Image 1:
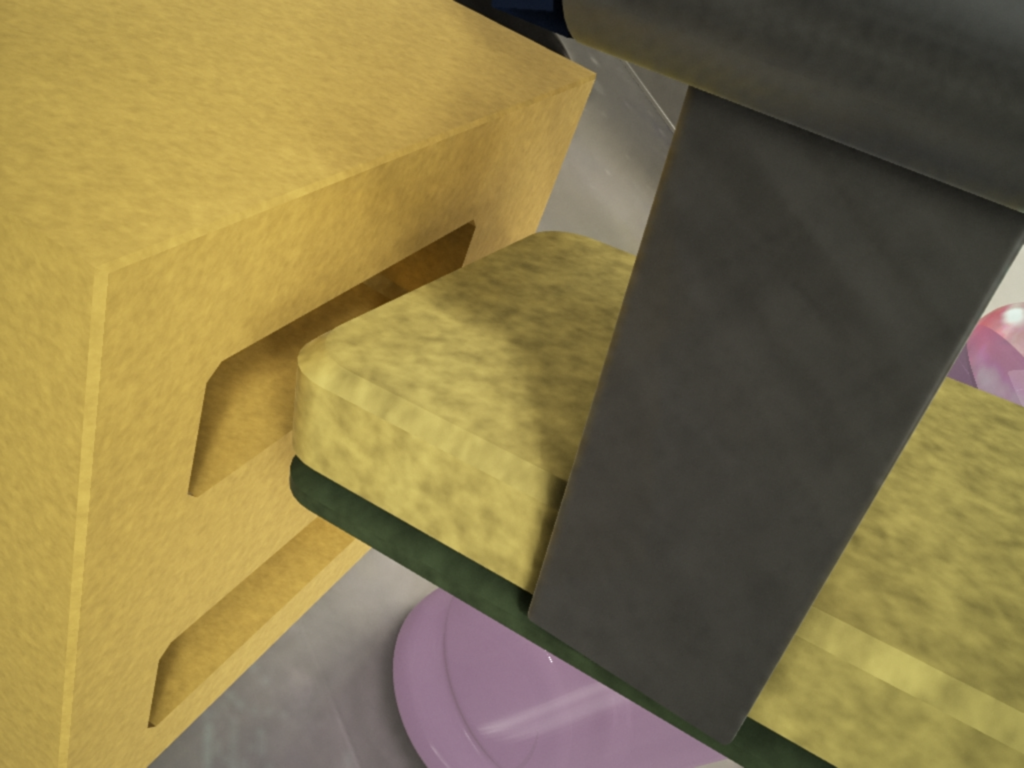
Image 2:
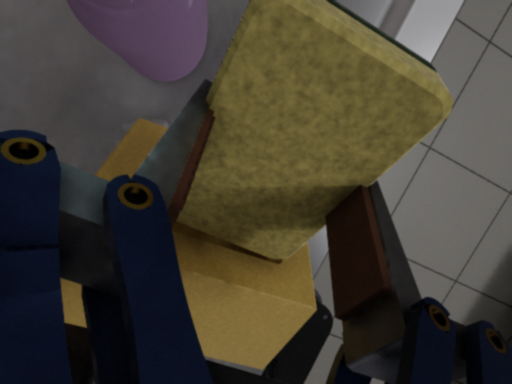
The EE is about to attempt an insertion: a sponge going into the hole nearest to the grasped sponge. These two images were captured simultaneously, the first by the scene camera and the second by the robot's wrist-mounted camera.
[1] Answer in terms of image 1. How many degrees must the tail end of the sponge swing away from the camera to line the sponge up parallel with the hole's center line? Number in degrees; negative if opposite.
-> 10.1

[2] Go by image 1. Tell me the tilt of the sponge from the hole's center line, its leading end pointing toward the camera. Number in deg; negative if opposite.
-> -10.1
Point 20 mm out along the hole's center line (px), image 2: (237, 200)
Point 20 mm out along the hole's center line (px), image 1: (468, 411)
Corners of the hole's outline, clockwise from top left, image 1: (208, 368), (479, 215), (442, 323), (185, 505)
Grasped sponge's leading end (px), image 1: (427, 336)
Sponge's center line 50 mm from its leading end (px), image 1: (765, 495)
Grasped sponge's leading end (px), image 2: (226, 223)
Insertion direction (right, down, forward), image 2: [-0.39, 0.74, 0.55]
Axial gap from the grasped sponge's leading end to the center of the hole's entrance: 10.0 mm
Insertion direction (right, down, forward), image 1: [-0.84, -0.51, 0.21]

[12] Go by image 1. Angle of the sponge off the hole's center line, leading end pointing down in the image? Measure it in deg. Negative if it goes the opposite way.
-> 5.1

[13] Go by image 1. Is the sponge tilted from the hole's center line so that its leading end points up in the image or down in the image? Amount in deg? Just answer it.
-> Down, 5.1 degrees
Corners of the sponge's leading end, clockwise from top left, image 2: (173, 183), (281, 229), (278, 263), (159, 216)
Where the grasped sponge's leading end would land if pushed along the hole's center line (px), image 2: (218, 238)
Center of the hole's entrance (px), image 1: (353, 340)

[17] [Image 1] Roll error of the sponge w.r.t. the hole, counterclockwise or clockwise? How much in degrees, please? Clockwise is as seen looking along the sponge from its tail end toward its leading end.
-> Clockwise, 0.8 degrees
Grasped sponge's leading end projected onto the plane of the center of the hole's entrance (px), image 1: (369, 301)
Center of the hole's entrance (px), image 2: (223, 229)

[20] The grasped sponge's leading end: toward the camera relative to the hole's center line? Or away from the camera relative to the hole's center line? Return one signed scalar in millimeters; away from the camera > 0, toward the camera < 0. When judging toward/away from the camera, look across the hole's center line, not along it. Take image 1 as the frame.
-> -2.7

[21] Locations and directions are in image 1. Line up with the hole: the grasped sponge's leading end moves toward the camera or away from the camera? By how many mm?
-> Away, 2.7 mm
